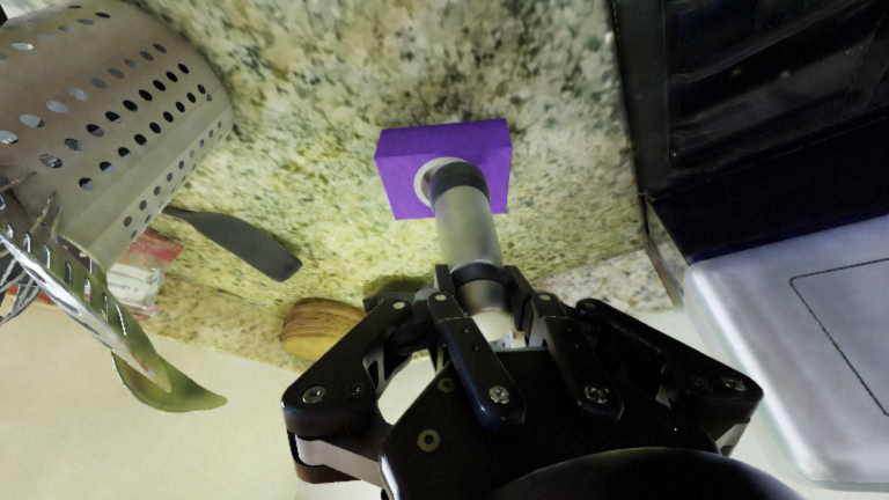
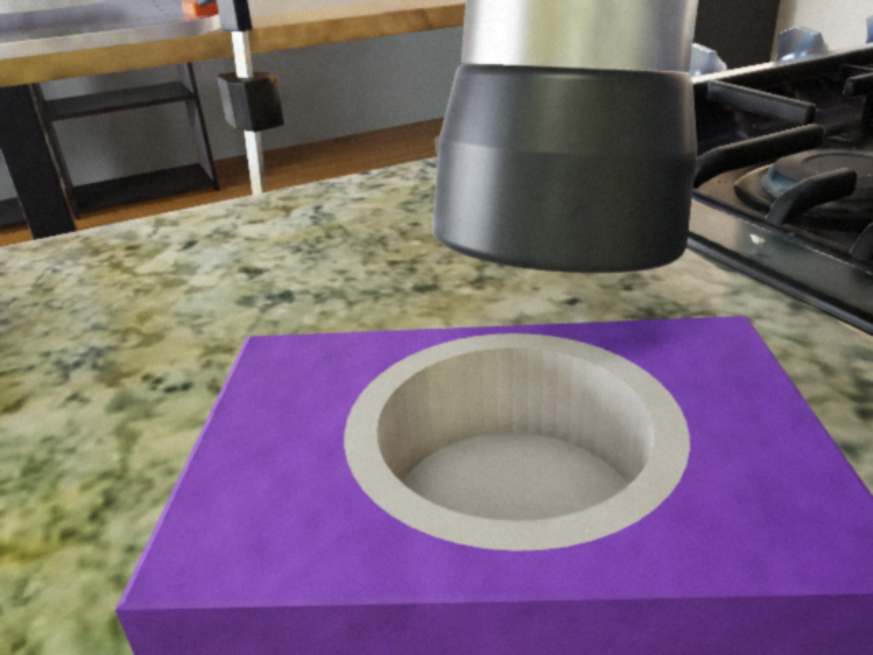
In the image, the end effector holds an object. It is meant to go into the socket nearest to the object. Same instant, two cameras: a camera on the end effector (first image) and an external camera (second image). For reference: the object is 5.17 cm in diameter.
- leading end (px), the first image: (457, 188)
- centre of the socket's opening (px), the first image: (448, 186)
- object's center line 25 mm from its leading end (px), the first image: (460, 203)
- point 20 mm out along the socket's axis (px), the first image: (448, 200)
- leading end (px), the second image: (555, 242)
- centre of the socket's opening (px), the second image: (512, 420)
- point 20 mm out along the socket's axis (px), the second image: (511, 336)
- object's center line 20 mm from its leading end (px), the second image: (564, 143)
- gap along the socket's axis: 29.5 mm
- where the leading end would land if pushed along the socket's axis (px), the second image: (552, 360)
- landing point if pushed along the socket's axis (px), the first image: (457, 167)

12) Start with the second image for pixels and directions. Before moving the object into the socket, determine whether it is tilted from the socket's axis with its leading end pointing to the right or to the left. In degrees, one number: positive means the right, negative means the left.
-4

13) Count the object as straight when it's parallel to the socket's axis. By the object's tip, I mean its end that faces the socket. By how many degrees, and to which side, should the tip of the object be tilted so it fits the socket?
4° to the right

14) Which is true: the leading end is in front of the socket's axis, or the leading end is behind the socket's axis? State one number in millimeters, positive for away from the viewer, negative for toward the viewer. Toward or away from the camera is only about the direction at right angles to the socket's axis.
22.6

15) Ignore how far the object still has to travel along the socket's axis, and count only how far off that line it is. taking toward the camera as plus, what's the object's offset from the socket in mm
-22.6 mm

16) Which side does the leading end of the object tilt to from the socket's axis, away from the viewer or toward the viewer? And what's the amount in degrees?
11 degrees toward

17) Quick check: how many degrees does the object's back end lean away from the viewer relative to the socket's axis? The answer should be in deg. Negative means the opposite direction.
11

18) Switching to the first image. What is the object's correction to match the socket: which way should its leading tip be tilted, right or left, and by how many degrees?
Right, 5 degrees
